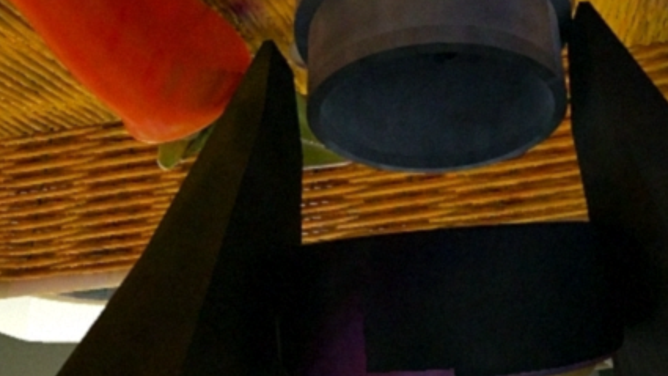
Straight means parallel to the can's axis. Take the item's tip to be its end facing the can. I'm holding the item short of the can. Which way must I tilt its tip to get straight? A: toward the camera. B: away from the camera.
B

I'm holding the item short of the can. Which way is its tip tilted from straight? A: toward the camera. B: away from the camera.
A

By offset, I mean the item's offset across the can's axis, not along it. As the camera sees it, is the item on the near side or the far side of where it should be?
the far side

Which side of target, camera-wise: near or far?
Far.

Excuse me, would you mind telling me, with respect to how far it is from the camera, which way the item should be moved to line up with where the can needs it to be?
Nearer the camera

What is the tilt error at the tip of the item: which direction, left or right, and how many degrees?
Left, 2°

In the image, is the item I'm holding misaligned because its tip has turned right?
No

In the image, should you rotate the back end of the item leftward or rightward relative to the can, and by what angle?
Leftward, 2°
